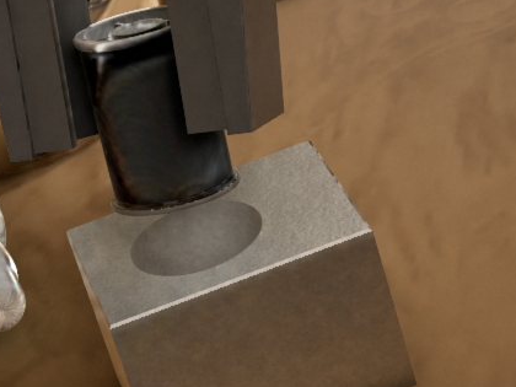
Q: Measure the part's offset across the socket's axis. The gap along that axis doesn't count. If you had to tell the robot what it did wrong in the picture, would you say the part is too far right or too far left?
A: I'd say it's too far left.
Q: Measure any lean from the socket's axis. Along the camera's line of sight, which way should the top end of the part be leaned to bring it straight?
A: Toward the camera
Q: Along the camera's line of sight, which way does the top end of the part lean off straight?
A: Away from the camera
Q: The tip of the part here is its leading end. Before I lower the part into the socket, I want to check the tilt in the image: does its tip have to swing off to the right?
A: Yes
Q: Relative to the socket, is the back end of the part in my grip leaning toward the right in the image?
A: Yes
